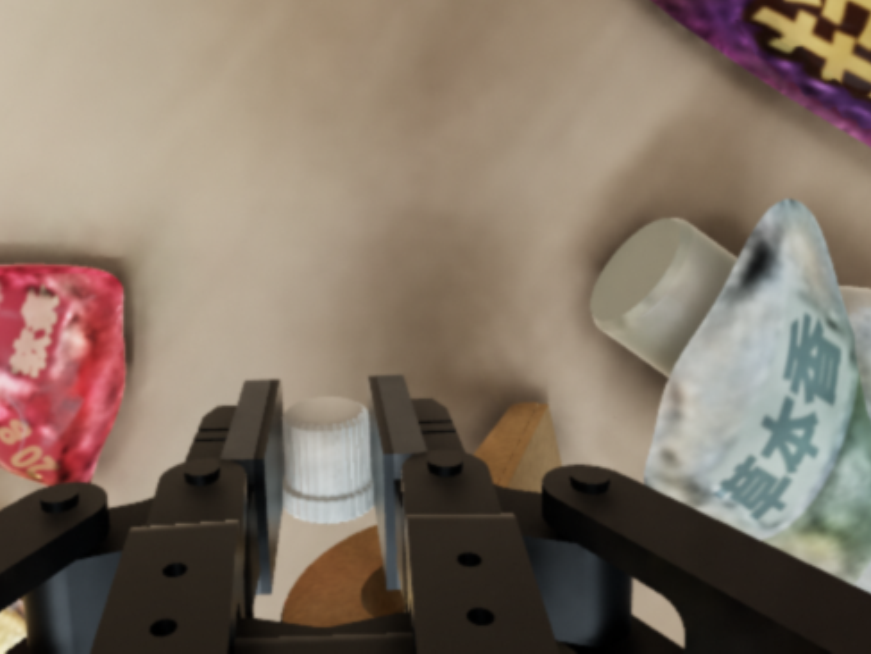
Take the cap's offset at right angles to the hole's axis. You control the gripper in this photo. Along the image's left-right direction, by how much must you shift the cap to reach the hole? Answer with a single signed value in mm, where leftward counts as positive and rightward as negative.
-11.8 mm
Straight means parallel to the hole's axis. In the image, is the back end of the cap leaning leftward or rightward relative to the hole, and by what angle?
Rightward, 12°
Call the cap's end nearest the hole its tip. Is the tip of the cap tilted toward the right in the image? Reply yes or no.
no
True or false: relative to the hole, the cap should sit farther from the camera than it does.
True
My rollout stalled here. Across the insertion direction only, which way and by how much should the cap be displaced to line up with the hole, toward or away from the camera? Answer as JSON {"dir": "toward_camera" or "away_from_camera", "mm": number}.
{"dir": "away_from_camera", "mm": 3.0}
